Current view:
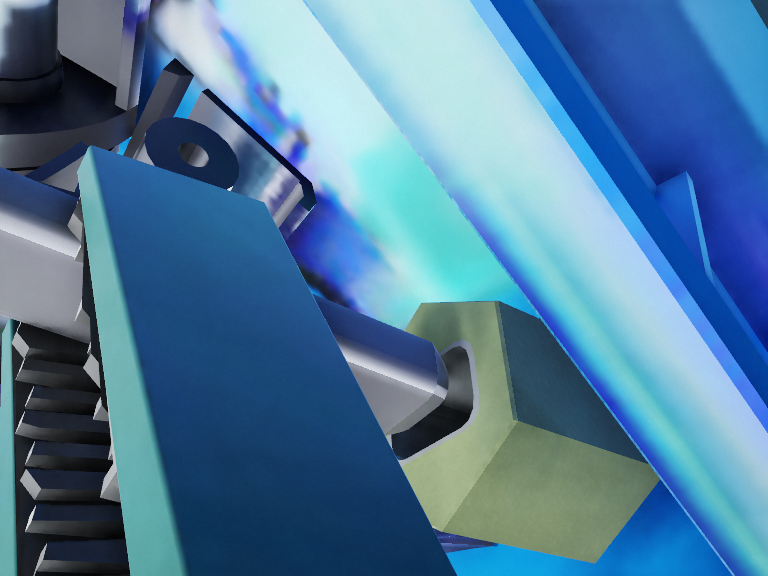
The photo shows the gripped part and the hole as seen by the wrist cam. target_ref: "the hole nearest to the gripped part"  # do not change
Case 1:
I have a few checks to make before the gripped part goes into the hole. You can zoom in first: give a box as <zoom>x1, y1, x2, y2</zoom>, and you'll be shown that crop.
<zoom>300, 300, 540, 540</zoom>
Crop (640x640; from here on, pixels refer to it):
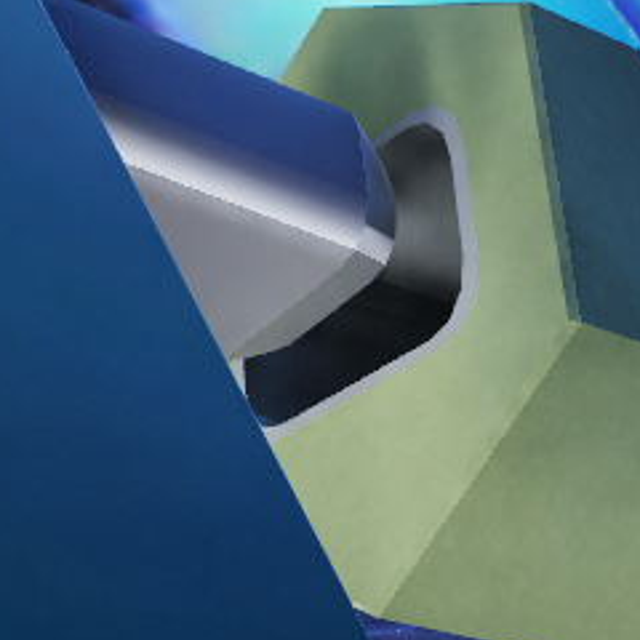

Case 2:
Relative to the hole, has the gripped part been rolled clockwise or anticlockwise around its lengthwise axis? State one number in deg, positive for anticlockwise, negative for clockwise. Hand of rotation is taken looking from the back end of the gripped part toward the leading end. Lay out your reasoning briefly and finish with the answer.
Across its leading end, its midline runs from [317, 198] to [330, 322]
Matched to the hole, that would run from [321, 195] to [325, 325]
So it's rolled about 5° anticlockwise
Answer: 5

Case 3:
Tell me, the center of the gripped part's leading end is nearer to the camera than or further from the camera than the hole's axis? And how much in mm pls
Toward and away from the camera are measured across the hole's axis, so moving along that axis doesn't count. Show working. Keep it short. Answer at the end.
Leading end at [323, 258], hole at [343, 277]
Gap along the axis ≈ 3.1 mm
Pushed straight in, it lands at [361, 271]
Its miss has a component of 15.8 px nearer to the camera
Scale that way ≈ 9.37 px/mm
Offset = 15.8 / 9.37 = 1.7 mm
Answer: Nearer, 1.7 mm

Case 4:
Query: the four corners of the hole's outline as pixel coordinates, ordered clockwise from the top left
[238, 243], [444, 102], [470, 317], [246, 444]

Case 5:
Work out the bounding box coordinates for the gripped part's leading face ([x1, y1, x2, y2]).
[249, 154, 405, 361]

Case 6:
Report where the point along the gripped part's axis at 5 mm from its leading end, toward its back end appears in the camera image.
[258, 234]

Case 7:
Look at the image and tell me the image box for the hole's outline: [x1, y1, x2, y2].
[238, 102, 470, 444]

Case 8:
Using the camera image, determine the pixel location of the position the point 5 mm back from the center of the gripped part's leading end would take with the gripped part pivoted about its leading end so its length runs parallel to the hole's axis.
[258, 237]
